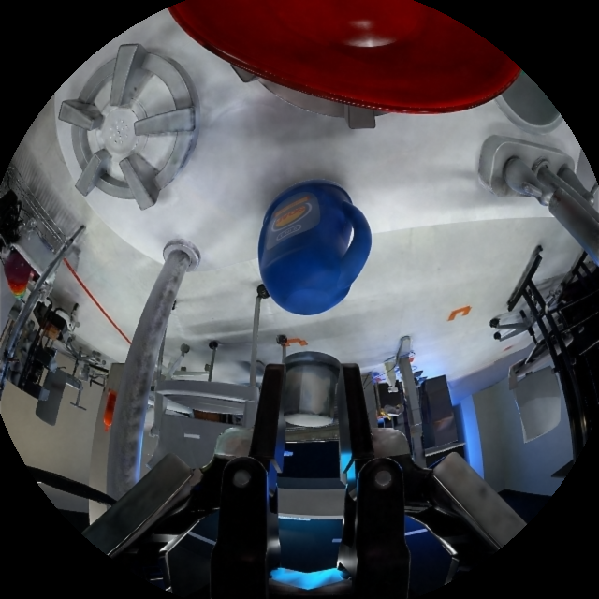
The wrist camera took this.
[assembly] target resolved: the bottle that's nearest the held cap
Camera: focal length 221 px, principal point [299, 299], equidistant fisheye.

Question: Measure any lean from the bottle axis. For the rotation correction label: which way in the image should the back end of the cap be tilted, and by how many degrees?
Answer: Right, 5°
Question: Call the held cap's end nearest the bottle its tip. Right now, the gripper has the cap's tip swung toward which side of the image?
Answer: Right
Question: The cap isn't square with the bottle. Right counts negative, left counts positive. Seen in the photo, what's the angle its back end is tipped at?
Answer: 5°
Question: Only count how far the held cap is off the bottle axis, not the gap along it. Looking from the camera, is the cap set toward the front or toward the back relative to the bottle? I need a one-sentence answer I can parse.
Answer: It is set toward the front.
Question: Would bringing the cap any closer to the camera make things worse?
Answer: Yes
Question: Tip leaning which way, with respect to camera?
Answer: Away from the camera.
